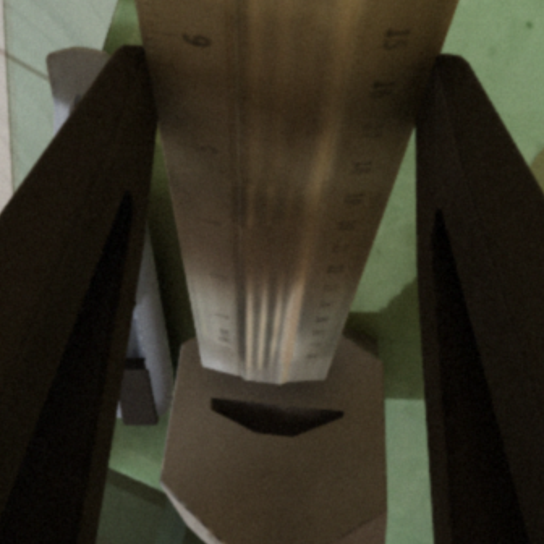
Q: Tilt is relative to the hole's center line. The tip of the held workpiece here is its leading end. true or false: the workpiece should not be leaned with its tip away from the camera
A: true
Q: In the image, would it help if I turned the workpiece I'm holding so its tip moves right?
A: Yes
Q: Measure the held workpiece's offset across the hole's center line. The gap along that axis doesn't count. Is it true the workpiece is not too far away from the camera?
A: No
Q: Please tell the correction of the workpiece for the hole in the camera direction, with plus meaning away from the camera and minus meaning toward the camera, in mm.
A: -6 mm
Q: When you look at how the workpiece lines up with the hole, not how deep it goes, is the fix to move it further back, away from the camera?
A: No
